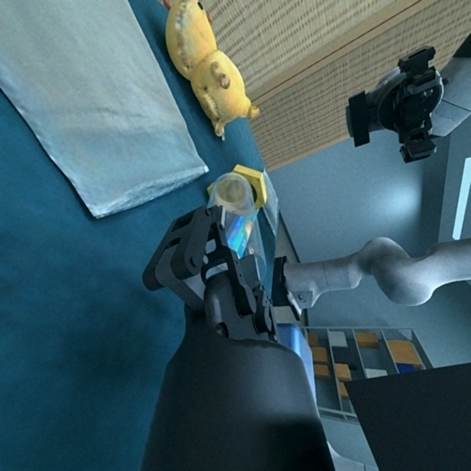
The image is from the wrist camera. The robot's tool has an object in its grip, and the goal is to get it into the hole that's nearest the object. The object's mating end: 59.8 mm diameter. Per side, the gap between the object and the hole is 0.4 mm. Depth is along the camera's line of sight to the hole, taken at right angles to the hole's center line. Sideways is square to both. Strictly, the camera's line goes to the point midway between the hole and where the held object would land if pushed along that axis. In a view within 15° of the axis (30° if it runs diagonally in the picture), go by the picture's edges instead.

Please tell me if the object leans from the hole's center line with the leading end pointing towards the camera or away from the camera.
away
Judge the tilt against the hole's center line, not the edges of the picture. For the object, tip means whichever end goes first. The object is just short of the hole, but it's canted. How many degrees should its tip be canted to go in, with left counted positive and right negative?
-12°
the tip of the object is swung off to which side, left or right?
left
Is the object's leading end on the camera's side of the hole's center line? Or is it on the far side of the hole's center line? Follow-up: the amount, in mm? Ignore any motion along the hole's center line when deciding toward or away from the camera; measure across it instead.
camera's side, 6.8 mm
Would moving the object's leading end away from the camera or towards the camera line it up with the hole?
away
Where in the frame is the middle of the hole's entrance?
(240, 195)
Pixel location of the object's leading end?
(231, 188)
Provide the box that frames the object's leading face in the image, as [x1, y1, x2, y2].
[215, 171, 248, 203]
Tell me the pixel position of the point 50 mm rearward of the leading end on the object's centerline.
(231, 201)
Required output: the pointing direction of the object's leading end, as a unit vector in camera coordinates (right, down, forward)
[-0.01, -0.61, 0.79]
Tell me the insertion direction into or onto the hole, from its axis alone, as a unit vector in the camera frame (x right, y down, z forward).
[0.23, -0.60, 0.76]
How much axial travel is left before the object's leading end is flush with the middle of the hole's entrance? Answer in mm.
Can't tell exactly from this far: roughly 0 to 14 mm. A closer look would help.
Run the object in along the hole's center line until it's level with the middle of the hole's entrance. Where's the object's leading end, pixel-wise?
(232, 187)
